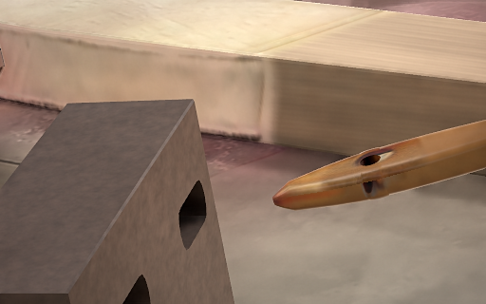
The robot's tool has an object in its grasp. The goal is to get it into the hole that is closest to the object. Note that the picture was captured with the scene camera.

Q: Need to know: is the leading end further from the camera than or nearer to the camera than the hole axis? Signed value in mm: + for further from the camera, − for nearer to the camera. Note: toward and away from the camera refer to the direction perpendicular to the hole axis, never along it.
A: +1.1
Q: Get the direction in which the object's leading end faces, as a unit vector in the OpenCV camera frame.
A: [-0.95, 0.26, 0.15]
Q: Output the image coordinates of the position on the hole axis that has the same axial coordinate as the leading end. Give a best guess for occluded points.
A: x=272, y=213
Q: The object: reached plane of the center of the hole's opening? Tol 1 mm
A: no
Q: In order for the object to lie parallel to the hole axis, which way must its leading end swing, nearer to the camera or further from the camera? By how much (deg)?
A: 9° further
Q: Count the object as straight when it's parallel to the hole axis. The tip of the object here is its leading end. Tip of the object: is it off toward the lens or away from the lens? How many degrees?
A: Toward the lens, 9°
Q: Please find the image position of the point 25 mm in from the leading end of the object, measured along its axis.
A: x=352, y=179
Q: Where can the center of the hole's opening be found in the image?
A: x=192, y=214
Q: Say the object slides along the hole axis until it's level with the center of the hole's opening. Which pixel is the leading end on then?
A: x=193, y=202
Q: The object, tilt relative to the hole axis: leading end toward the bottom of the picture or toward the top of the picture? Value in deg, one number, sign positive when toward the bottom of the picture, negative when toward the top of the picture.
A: +14
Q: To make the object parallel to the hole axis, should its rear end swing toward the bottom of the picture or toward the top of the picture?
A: down
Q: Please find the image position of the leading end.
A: x=273, y=200
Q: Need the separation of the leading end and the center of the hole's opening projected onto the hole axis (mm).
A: 25.9
